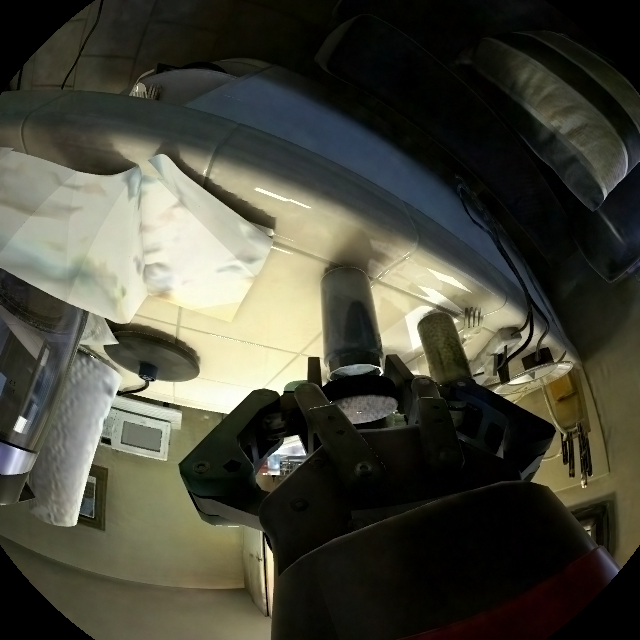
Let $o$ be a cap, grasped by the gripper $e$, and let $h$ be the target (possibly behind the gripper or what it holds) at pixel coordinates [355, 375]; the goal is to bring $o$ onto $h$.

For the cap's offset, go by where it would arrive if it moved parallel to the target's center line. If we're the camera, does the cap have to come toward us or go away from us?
away from us
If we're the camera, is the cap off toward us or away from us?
toward us
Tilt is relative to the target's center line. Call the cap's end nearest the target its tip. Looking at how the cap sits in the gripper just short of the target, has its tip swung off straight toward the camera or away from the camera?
Its tip has swung 6° away from the camera.
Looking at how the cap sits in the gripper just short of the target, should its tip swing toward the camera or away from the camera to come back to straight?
Its tip should swing 6° toward the camera.
